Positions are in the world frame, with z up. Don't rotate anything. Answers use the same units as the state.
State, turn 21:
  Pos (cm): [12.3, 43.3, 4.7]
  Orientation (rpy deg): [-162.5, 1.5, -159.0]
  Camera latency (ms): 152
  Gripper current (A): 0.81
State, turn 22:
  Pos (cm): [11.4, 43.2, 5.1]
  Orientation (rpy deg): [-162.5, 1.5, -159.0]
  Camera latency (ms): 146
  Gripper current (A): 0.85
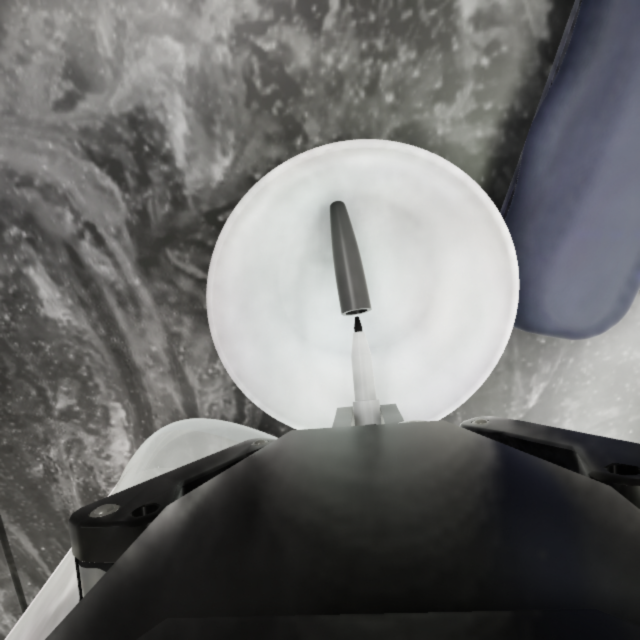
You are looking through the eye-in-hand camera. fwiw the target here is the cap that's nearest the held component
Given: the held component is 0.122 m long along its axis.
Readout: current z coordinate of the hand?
5.1 cm

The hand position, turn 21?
[12.3, 43.3, 4.7]

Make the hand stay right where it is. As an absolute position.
[11.4, 43.2, 5.1]

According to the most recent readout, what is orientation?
[-162.5, 1.5, -159.0]
